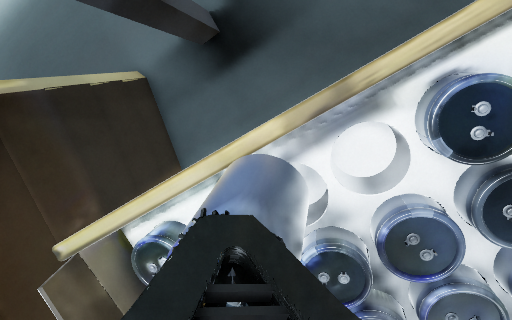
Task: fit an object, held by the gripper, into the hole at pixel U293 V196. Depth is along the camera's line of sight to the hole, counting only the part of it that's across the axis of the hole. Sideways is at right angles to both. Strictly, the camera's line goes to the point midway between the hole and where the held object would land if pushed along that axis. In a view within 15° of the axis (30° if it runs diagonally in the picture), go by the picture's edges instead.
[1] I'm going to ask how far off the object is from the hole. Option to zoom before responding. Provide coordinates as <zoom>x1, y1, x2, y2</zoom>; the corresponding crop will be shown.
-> <zoom>160, 40, 440, 320</zoom>
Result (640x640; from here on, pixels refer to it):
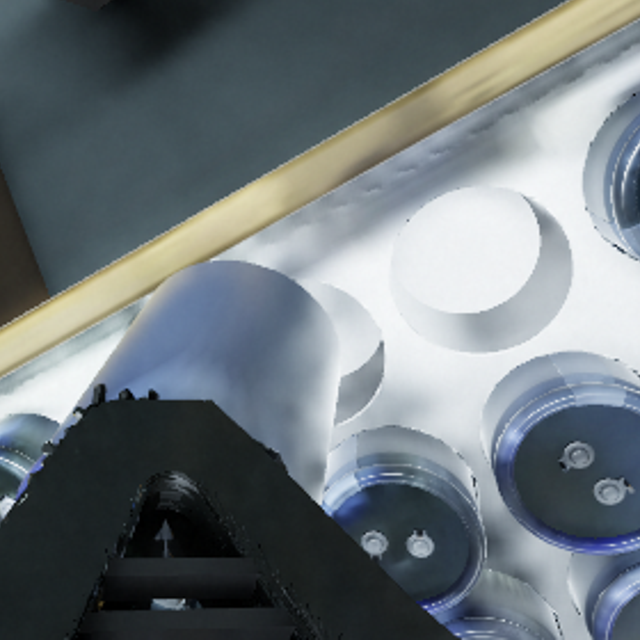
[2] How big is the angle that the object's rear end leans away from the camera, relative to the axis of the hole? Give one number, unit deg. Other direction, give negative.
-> 12
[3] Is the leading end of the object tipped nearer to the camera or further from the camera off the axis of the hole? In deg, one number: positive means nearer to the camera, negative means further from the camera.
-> 12
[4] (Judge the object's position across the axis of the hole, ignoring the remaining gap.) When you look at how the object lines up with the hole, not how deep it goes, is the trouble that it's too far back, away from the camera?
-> No
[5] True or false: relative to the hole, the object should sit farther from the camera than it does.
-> True
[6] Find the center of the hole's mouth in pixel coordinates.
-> (304,356)
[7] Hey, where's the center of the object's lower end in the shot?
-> (238,350)
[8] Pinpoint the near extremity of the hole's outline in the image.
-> (336,286)
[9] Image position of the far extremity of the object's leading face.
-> (207,421)
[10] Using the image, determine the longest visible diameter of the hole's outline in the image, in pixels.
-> 159 px
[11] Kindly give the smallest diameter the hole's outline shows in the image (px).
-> 146 px
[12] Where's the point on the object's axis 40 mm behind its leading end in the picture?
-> (174,509)
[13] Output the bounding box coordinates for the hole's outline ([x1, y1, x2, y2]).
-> [227, 279, 385, 429]
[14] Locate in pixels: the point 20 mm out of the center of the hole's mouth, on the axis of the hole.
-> (293,387)
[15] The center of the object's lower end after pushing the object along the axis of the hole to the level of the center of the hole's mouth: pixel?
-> (273,292)
